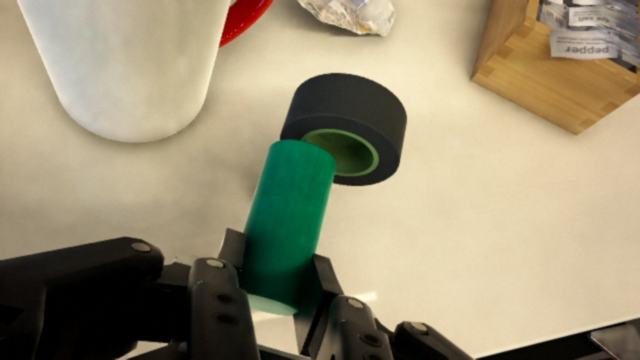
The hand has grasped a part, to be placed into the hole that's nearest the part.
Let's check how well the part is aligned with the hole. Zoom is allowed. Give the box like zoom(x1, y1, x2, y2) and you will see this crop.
zoom(160, 100, 420, 360)
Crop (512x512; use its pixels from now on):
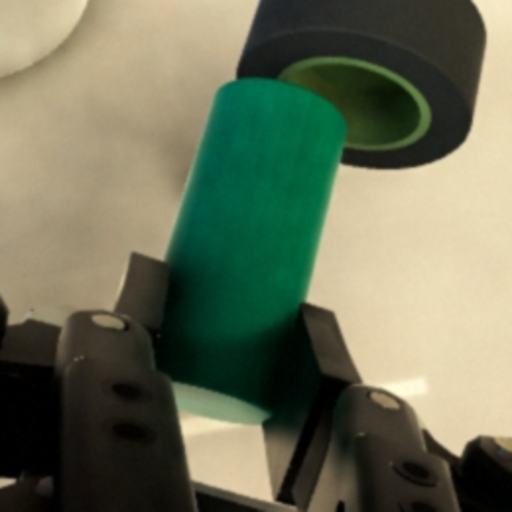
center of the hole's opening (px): (351, 106)
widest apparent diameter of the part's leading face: 138 px
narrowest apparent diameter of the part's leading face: 64 px
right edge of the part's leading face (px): (347, 131)
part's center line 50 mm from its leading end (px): (215, 345)
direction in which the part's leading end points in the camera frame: [0.22, -0.87, 0.44]
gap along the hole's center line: 5.2 mm
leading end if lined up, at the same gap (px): (346, 127)
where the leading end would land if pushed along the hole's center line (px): (287, 93)
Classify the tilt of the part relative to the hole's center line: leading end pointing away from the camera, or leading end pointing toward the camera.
toward
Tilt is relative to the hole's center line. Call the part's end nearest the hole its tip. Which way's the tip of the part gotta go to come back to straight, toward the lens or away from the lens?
Away
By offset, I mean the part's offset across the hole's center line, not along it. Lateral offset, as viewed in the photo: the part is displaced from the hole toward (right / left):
Left
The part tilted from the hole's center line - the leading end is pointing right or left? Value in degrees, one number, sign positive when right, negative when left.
-1
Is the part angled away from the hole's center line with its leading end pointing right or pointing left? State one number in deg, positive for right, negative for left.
-1
